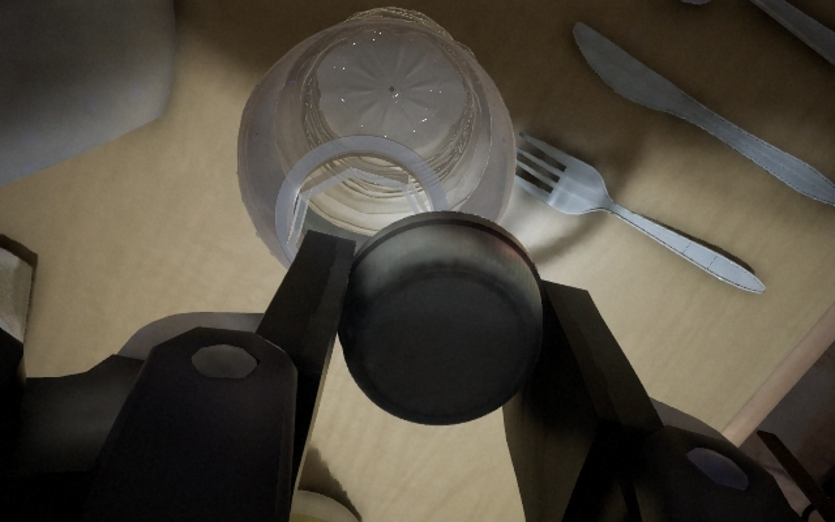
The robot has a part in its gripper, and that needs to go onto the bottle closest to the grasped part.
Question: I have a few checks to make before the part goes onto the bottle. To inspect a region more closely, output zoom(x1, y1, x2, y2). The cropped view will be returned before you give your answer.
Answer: zoom(220, 60, 650, 490)
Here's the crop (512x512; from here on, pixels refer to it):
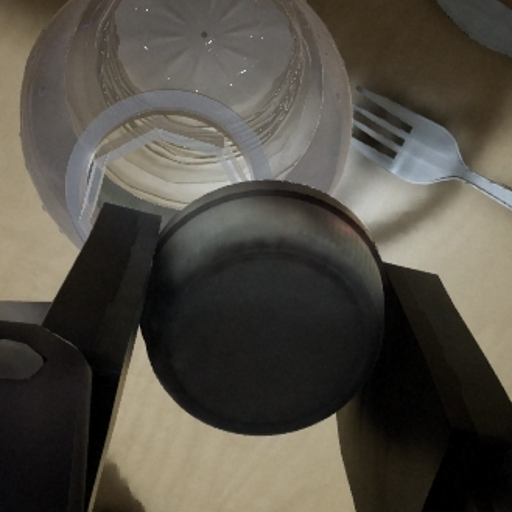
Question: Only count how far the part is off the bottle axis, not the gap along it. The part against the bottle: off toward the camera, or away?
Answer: away
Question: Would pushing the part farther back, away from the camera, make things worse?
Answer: Yes
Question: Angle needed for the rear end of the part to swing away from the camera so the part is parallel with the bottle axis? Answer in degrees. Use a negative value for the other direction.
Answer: -1
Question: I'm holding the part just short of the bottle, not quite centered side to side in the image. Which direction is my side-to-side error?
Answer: Rightward.
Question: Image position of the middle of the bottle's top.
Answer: (166, 214)
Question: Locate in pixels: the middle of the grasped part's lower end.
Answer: (261, 294)
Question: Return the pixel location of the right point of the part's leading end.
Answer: (384, 299)
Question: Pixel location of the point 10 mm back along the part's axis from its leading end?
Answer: (264, 337)
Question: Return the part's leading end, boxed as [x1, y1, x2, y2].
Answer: [140, 179, 383, 396]
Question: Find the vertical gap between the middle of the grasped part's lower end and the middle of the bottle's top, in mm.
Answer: 16.2 mm
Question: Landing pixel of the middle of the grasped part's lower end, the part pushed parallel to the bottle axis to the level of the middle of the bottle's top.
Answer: (255, 243)
